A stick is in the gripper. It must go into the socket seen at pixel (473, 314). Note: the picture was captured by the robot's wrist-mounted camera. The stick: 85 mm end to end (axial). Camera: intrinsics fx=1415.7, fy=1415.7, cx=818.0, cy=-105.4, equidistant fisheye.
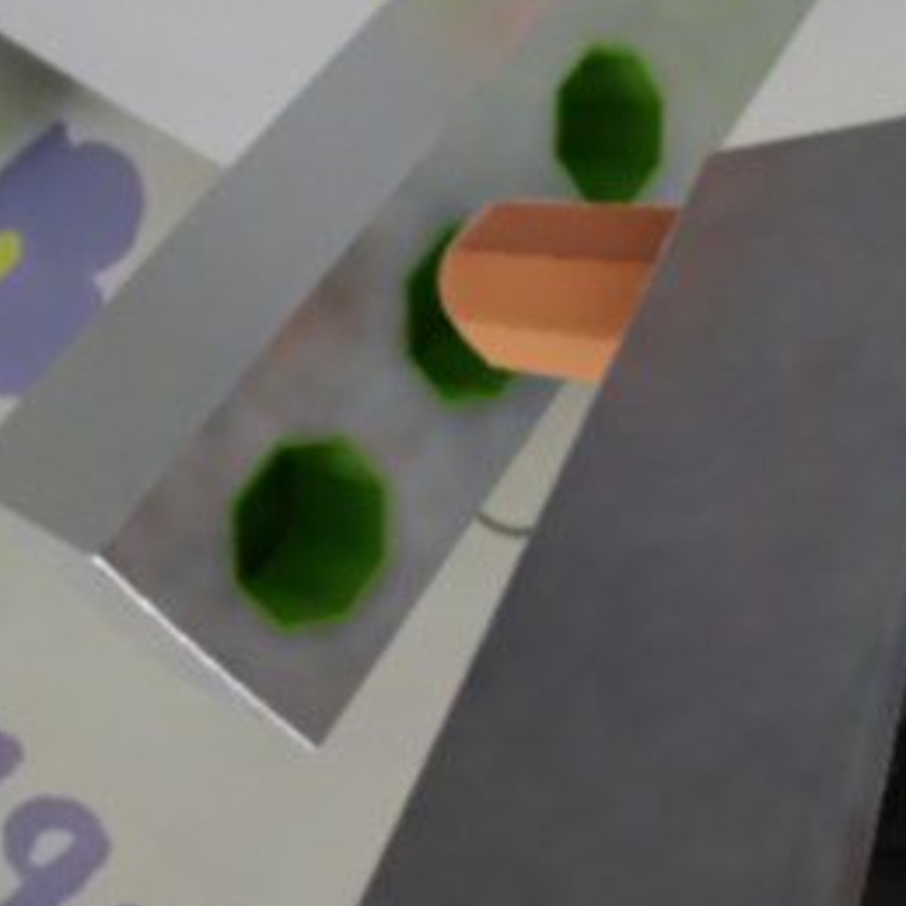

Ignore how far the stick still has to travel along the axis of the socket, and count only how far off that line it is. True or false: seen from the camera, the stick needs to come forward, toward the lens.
False
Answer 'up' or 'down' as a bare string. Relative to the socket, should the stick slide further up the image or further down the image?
down
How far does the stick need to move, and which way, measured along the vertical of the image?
4.1 mm toward the bottom
